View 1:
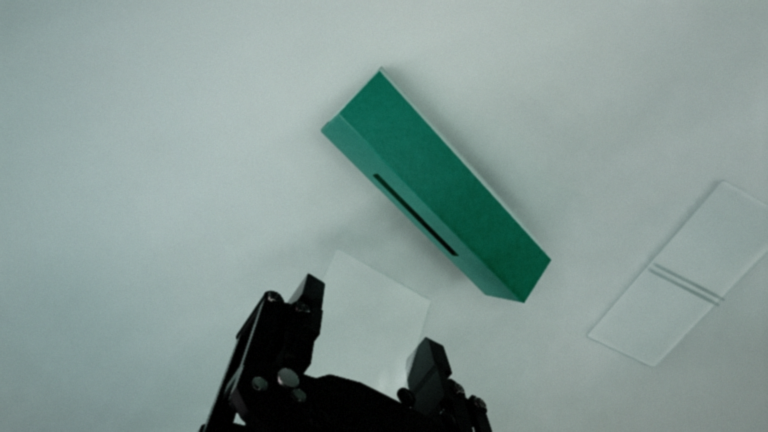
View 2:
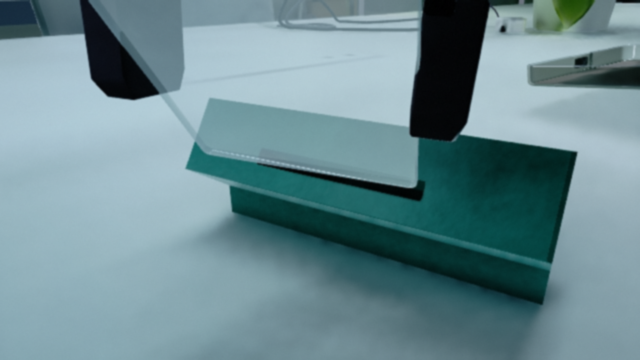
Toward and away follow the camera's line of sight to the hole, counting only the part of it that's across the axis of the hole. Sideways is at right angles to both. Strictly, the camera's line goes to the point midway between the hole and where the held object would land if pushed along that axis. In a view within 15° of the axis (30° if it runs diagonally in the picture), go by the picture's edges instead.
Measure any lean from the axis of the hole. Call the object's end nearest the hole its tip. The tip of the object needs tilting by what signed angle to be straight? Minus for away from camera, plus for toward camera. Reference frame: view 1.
+13°
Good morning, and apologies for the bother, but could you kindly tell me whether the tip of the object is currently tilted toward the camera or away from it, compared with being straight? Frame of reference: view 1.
Away
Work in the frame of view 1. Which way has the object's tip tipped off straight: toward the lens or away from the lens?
Away from the lens, by 13°.
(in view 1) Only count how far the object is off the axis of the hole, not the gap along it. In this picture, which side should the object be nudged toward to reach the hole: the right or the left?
It should be nudged toward the left.
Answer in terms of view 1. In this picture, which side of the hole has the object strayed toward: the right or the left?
It has strayed toward the right.
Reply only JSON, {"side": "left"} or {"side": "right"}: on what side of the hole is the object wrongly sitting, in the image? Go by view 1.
{"side": "right"}
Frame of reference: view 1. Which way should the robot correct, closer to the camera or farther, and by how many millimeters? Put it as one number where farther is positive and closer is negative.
-7.3 mm
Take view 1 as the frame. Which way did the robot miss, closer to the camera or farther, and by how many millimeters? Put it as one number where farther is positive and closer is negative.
+7.3 mm
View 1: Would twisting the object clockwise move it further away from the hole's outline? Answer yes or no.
No
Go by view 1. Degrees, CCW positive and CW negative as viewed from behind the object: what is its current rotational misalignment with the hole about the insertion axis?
7°
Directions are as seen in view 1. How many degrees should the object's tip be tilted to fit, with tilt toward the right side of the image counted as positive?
15°
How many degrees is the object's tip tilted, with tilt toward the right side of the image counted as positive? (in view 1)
-15°
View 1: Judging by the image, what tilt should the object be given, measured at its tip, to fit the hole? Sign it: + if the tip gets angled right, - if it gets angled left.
15°
